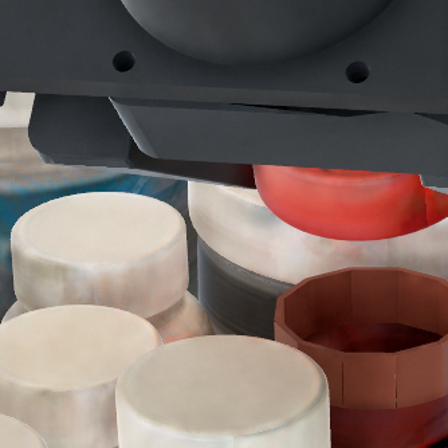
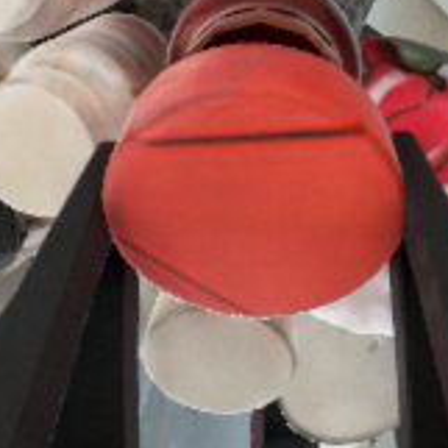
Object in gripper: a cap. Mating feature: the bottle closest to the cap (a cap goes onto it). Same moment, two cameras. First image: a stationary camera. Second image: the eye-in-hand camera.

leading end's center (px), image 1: [370, 170]
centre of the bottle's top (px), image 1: [371, 309]
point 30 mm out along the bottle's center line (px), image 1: [369, 178]
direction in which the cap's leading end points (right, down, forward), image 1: [0.17, 0.77, 0.61]
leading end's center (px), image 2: [256, 164]
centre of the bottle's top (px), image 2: [259, 105]
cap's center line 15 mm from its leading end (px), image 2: [253, 223]
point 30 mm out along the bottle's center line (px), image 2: [254, 156]
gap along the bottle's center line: 32.2 mm
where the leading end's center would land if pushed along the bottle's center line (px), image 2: [260, 108]
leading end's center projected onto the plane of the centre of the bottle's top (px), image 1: [372, 311]
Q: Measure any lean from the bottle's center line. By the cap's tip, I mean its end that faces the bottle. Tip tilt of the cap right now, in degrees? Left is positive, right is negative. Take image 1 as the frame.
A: -4°
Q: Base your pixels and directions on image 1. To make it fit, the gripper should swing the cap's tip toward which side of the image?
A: Left
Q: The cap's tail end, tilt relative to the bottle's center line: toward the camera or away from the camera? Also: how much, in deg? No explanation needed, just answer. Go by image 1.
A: toward, 14°
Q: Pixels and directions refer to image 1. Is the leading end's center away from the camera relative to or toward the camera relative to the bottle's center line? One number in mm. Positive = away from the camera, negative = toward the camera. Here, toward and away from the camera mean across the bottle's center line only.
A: -0.6
